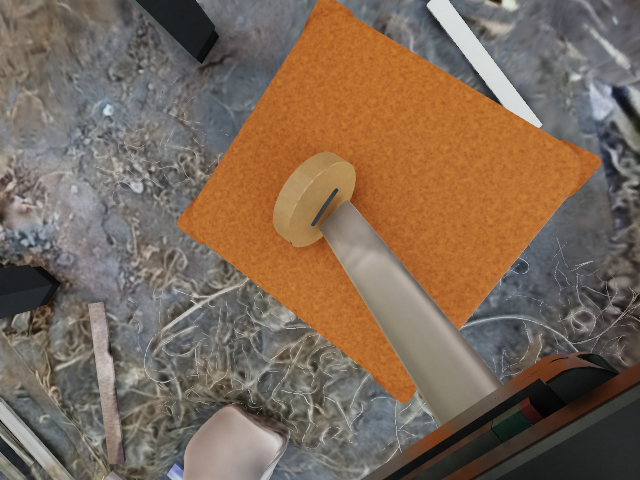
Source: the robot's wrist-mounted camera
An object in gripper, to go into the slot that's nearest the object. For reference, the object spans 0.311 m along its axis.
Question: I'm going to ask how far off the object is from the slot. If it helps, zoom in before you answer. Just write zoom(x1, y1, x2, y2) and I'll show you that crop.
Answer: zoom(250, 120, 450, 320)
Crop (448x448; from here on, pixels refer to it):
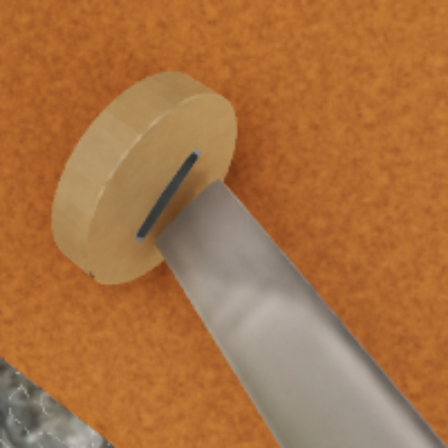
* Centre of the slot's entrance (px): [166, 195]
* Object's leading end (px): [188, 213]
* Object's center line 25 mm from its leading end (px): [222, 261]
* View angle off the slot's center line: 64°
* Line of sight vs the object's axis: 42°
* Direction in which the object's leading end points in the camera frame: [-0.35, -0.60, 0.72]
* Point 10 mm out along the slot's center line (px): [191, 213]
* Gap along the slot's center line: 3.9 mm
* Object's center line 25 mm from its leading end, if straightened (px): [251, 258]
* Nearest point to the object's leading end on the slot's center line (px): [176, 202]
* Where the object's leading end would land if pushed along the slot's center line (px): [178, 206]
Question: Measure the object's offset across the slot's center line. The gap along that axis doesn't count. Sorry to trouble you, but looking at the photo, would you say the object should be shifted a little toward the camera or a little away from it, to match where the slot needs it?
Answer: toward
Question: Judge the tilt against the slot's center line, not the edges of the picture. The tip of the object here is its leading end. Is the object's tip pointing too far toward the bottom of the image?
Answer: No
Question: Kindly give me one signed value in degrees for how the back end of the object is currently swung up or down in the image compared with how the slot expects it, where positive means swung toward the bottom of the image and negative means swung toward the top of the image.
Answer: +12°
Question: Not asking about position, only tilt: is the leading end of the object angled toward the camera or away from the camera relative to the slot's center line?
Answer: Away
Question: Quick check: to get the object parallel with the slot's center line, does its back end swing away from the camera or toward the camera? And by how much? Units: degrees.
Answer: 26° away
